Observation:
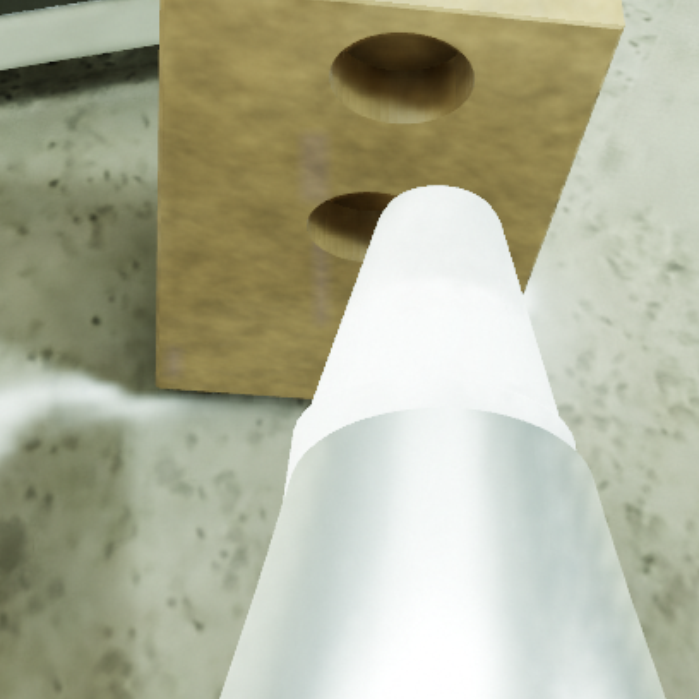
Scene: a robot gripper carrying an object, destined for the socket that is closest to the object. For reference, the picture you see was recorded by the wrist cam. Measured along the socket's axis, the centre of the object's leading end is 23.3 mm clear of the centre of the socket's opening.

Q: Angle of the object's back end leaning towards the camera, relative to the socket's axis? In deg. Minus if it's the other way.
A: 6.1

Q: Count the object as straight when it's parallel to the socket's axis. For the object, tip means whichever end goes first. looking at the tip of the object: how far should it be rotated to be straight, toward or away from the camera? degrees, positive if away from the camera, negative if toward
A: -6.1°

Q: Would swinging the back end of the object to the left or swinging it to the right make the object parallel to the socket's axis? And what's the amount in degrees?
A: 1.6° right

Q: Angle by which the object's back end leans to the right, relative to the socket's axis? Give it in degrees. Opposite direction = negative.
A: -1.6

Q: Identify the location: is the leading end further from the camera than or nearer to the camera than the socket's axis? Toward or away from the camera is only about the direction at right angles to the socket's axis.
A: Further

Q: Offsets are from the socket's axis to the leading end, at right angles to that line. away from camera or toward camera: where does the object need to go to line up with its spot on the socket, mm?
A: toward camera, 3.6 mm

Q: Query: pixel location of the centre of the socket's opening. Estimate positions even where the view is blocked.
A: (402, 79)

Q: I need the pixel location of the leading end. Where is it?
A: (440, 214)

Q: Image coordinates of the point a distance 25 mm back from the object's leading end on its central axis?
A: (437, 358)

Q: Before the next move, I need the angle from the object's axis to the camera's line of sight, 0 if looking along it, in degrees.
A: 49.6

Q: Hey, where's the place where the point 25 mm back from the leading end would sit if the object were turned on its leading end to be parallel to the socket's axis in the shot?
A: (442, 369)

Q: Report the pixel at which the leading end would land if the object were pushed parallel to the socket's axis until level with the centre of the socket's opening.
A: (438, 93)

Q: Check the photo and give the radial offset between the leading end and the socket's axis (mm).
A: 6.8
